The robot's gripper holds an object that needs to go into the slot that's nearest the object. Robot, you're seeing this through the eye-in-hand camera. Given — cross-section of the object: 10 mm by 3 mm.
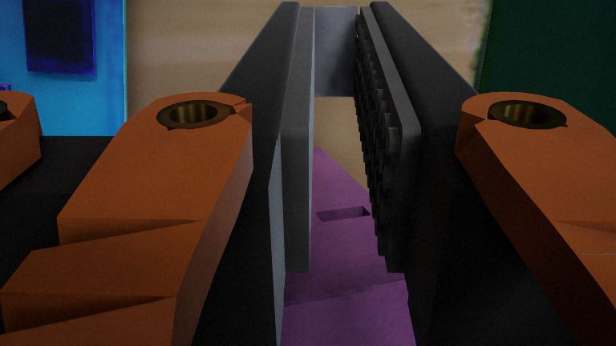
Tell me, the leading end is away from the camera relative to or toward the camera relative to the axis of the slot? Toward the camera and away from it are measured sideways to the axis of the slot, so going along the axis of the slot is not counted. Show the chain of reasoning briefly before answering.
Leading end at (333, 97), slot at (343, 213)
Gap along the axis ≈ 30.3 mm
Pushed straight in, it lands at (334, 216)
Its miss has a component of 2.5 px toward the camera
Scale that way ≈ 1.64 px/mm
Offset = 2.5 / 1.64 = 1.5 mm
=> Toward
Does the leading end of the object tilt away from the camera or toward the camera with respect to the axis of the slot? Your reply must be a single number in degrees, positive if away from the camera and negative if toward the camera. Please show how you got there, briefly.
If it were straight, the object would be seen about 79° from end-on
It's seen about 90° from end-on
Its back end leans 90 - 79 = 11° away from the camera, so its leading end points toward the camera
=> -11
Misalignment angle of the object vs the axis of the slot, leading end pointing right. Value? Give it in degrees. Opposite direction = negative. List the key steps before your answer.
Leading end at (333, 97)
20 mm back along its center line: (334, 7)
If it were straight, that would be at (333, 6)
The difference has a component of 1.1 px right
At about 4.52 px/mm, that's 1.1 / 4.52 = 0.2 mm
Its back end leans asin(0.2 / 20) = 1° that way, so its leading end points left
=> -1
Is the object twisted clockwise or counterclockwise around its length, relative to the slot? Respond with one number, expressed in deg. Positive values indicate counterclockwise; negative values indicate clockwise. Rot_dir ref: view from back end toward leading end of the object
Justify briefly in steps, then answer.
Across its leading end, its midline runs from (312, 96) to (355, 97)
Matched to the slot, that would run from (313, 97) to (353, 97)
So it's rolled about 26° clockwise
=> -26
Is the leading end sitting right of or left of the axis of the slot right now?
Left
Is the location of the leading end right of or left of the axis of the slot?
Left
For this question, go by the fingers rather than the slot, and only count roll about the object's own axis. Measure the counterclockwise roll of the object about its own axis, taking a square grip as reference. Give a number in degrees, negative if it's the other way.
-9
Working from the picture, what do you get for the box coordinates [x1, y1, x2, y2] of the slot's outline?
[314, 205, 371, 222]
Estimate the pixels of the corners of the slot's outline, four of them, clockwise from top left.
(314, 212), (362, 205), (371, 215), (322, 222)
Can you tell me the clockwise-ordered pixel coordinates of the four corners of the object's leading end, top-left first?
(311, 97), (313, 96), (355, 97), (354, 97)
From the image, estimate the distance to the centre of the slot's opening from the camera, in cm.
12.5 cm
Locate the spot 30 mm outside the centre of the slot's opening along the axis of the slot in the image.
(343, 97)
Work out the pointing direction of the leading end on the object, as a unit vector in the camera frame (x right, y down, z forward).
[0.00, 0.99, 0.16]
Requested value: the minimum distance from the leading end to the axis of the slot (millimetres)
2.8 mm
